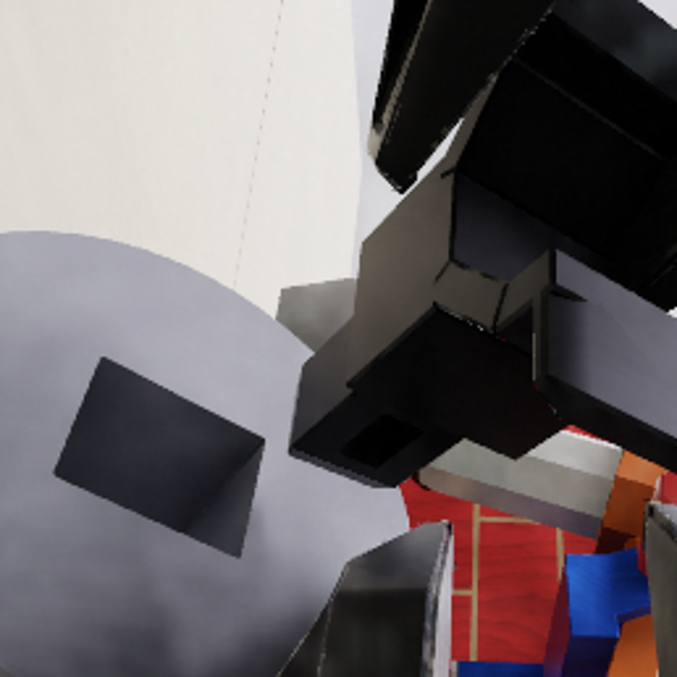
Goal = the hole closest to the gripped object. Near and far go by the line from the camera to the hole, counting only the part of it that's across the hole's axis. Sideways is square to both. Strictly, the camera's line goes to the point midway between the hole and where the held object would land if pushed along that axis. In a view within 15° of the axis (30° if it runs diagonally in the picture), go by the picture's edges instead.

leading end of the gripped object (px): [334, 438]
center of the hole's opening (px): [169, 455]
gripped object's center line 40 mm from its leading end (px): [608, 211]
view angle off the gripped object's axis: 41 degrees
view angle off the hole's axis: 45 degrees
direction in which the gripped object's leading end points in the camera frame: [-0.59, 0.40, 0.70]
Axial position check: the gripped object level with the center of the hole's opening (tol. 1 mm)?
no
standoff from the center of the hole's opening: 10 mm
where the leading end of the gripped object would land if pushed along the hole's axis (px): [285, 492]
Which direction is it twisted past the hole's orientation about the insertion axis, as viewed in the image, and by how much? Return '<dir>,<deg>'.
counterclockwise,7
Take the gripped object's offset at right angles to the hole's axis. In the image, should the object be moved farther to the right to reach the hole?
No
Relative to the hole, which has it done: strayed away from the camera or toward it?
away
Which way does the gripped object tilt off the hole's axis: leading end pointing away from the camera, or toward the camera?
away
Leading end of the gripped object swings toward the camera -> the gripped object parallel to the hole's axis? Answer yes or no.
yes
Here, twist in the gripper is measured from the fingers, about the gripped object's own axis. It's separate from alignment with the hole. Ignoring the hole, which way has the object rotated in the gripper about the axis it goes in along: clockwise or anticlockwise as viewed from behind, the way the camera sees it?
anticlockwise
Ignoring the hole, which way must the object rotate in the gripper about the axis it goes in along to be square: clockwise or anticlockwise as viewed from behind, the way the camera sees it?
clockwise
